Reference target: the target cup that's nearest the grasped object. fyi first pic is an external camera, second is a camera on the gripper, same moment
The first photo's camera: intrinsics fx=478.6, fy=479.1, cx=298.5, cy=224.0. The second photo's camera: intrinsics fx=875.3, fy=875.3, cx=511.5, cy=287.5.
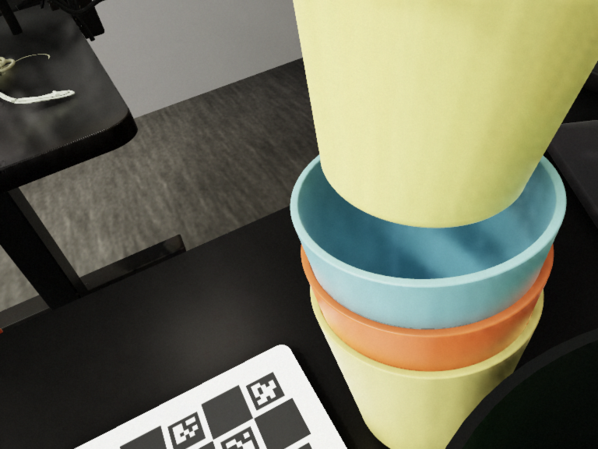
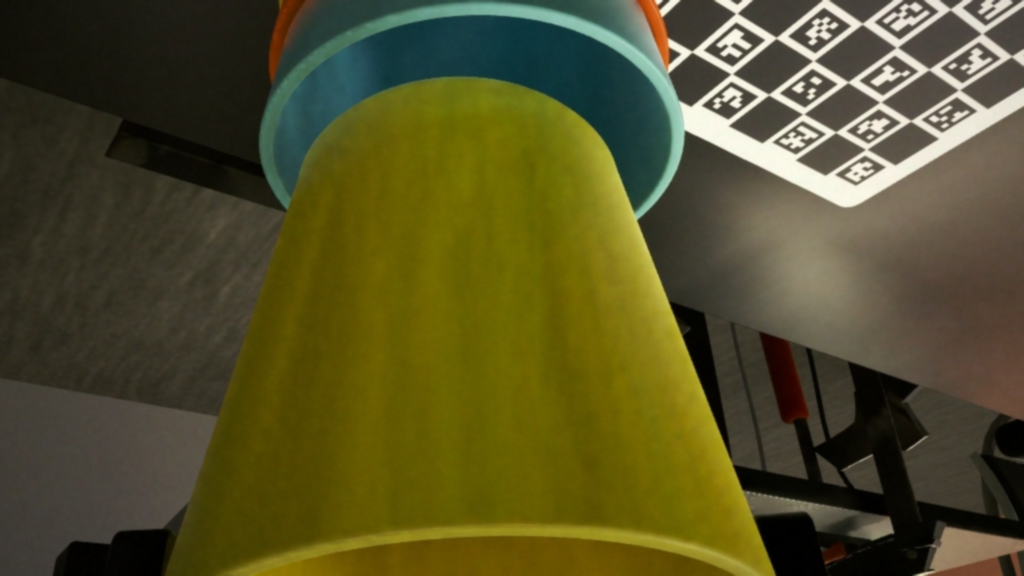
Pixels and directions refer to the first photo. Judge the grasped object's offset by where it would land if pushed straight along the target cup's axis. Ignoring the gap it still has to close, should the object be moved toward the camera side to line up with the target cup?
Yes
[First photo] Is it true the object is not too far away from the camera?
No
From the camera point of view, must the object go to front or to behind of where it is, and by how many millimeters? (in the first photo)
To front, 3.1 mm
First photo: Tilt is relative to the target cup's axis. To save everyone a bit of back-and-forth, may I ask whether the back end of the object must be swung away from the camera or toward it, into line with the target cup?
Away
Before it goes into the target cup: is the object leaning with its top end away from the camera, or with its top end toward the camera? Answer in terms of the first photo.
toward
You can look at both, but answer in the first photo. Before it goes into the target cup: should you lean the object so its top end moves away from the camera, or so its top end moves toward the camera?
away
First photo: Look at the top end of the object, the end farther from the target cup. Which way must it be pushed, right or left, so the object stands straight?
Left
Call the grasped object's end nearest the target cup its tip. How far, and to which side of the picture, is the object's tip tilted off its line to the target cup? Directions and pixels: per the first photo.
8° to the left
